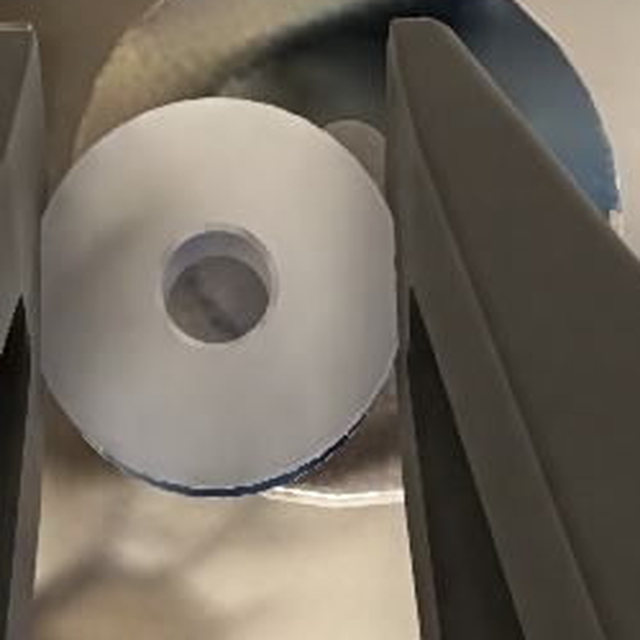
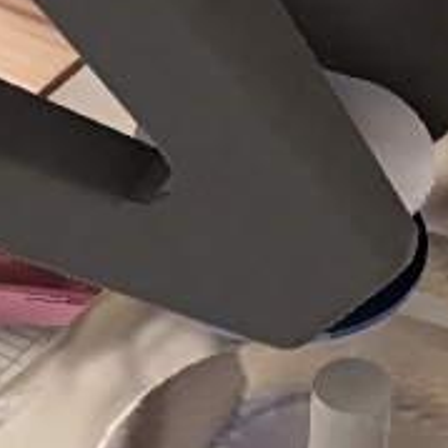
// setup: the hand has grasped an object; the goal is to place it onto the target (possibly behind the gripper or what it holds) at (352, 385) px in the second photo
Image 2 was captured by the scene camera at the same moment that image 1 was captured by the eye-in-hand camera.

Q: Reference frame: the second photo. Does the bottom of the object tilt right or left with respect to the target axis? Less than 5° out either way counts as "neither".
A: neither
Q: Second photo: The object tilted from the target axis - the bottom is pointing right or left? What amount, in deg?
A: right, 0.2°
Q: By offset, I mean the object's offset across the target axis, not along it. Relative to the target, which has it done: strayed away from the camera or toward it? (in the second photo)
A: away
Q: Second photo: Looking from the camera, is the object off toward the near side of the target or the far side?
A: Far side
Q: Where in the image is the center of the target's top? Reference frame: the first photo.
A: [348, 165]
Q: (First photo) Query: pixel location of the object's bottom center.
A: [218, 308]
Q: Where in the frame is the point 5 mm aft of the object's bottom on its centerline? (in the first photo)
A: [217, 295]
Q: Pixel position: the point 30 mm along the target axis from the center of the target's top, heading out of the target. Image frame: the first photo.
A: [374, 40]
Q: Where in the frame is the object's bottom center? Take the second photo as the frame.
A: [281, 243]
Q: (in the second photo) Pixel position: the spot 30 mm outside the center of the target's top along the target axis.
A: [376, 48]
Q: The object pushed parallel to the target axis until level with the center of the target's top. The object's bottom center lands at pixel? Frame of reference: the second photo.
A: [279, 278]
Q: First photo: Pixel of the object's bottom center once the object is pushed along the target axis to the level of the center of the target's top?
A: [219, 316]
